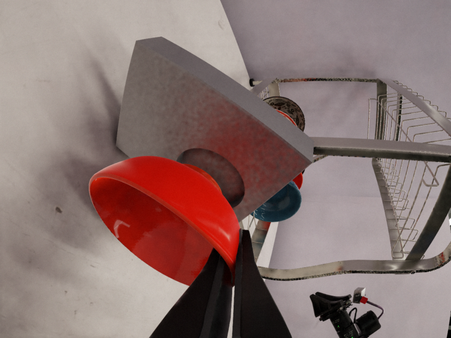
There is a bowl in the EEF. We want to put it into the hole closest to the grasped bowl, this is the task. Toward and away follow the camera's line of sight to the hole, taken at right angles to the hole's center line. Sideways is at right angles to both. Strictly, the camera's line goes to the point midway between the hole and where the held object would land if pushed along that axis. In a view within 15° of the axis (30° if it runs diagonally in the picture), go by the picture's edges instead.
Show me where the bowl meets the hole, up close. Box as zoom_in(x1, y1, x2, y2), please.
zoom_in(140, 110, 320, 290)
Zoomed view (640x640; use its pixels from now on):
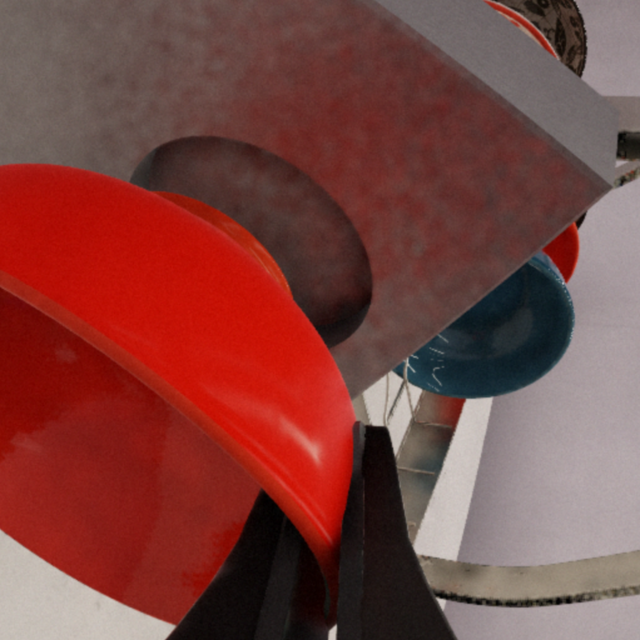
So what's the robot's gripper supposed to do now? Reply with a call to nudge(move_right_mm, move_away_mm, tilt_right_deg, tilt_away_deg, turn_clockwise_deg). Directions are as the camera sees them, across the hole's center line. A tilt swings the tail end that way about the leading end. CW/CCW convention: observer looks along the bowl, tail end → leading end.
nudge(5.0, -5.7, 0, 0, 0)
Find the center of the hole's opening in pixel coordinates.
(241, 255)
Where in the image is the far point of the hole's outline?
(193, 317)
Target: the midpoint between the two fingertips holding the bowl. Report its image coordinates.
(345, 482)
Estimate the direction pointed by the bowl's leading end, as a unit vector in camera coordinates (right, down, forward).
[0.38, -0.57, 0.73]
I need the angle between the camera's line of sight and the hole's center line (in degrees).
49.0°
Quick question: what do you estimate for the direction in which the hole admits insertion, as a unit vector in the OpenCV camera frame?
[0.39, -0.57, 0.73]
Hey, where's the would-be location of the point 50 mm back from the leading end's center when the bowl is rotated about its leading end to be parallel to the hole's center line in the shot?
(67, 450)
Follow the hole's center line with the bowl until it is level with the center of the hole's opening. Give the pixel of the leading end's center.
(214, 255)
